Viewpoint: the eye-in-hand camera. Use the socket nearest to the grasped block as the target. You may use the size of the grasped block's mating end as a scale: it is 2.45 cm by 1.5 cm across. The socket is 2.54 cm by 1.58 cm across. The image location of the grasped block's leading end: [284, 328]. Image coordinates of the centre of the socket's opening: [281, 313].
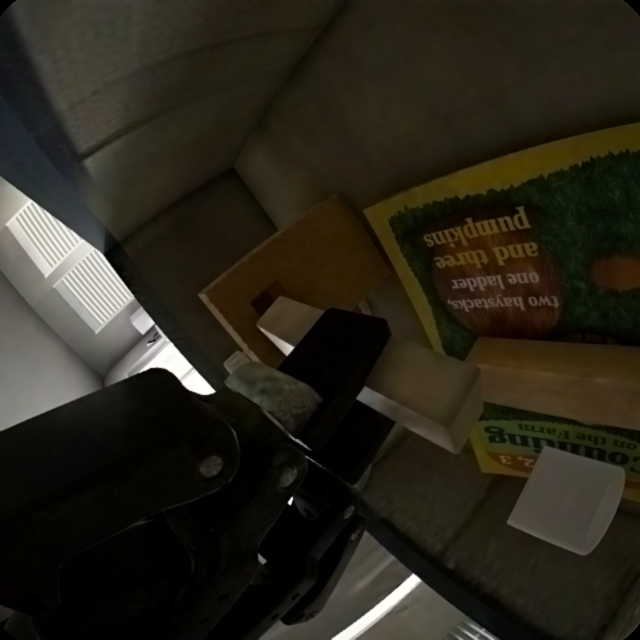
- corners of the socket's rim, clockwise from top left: [249, 302], [277, 278], [310, 323], [285, 347]
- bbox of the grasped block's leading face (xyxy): [254, 294, 310, 359]
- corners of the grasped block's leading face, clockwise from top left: [279, 294], [310, 332], [289, 359], [254, 323]
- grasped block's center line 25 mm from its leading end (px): [326, 349]
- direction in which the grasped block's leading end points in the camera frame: [-0.65, -0.26, 0.71]
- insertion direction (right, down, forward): [-0.46, -0.07, 0.89]
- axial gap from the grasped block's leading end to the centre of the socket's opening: 10.7 mm
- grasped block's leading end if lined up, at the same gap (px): [290, 315]
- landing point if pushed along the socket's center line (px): [275, 325]
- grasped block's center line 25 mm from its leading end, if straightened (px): [312, 336]
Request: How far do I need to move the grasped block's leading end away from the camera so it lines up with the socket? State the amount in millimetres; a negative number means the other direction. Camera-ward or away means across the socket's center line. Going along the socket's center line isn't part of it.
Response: 1.2
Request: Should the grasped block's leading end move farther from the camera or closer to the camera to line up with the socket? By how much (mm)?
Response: 1.2 mm farther
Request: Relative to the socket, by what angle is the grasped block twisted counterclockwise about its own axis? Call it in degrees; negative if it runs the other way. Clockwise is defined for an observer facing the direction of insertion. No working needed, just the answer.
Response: 8
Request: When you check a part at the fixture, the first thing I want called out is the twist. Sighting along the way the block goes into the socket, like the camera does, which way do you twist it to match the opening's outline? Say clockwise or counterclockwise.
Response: clockwise
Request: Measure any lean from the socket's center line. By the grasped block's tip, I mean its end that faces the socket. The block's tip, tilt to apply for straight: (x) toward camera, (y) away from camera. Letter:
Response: y
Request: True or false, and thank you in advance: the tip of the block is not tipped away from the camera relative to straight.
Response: True
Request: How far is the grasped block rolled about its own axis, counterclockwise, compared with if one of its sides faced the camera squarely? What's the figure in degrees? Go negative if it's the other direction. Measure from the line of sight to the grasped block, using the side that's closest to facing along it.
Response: -17
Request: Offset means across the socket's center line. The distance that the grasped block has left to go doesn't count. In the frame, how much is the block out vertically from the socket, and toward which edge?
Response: 5.7 mm, toward the bottom edge
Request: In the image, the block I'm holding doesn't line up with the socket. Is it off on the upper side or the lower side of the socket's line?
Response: lower
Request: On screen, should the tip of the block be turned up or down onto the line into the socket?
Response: down
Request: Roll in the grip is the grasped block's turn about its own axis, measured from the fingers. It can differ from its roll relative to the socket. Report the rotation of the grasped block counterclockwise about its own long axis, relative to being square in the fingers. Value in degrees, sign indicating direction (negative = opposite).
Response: 6
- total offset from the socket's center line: 5.8 mm
